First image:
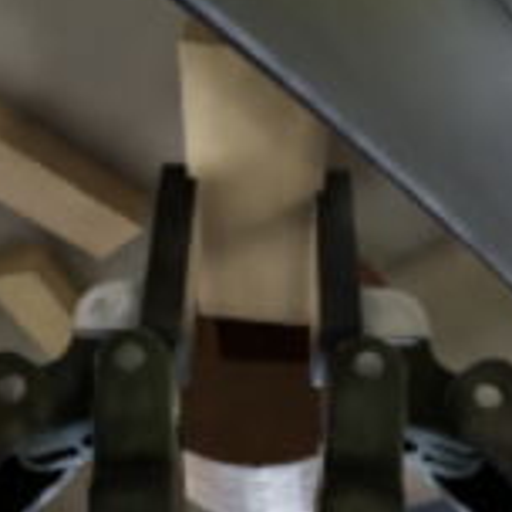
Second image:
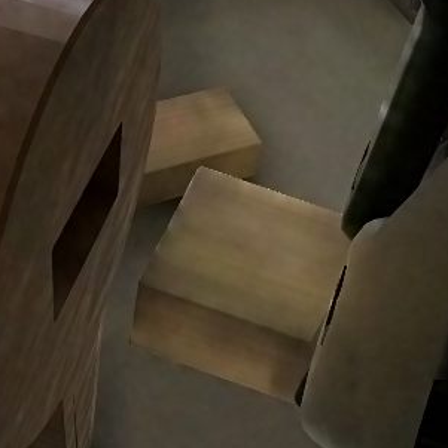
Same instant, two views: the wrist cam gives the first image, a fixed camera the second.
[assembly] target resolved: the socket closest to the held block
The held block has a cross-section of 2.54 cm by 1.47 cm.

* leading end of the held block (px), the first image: (256, 295)
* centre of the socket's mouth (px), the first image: (260, 333)
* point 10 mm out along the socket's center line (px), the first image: (258, 310)
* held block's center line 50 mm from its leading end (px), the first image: (260, 138)
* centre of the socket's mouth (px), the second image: (89, 218)
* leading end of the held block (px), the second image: (164, 251)
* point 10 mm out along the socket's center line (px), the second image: (156, 237)
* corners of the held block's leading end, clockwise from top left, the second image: (199, 163), (186, 228), (127, 346), (137, 282)
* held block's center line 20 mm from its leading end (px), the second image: (293, 296)
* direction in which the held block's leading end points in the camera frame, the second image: [-0.94, -0.33, 0.03]
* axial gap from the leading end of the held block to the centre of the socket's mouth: 11.4 mm
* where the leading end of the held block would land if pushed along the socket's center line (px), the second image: (90, 231)
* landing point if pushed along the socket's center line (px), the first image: (259, 321)
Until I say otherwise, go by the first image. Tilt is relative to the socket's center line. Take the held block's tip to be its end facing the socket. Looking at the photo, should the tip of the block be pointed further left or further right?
It should be pointed further right.
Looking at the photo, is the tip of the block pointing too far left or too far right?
It's pointing too far left.
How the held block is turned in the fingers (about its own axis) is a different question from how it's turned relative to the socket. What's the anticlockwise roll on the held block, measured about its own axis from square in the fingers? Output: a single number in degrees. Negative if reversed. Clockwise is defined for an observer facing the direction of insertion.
-5
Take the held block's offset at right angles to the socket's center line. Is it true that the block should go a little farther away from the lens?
No
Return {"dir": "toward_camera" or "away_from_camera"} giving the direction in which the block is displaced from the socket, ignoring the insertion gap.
{"dir": "away_from_camera"}
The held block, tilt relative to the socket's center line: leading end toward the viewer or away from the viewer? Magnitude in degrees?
toward, 1°
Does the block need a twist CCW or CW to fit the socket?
It needs a 2° twist CCW.
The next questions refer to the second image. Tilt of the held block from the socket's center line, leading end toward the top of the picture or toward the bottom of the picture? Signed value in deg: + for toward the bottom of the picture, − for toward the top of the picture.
-4
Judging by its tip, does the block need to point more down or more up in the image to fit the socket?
down
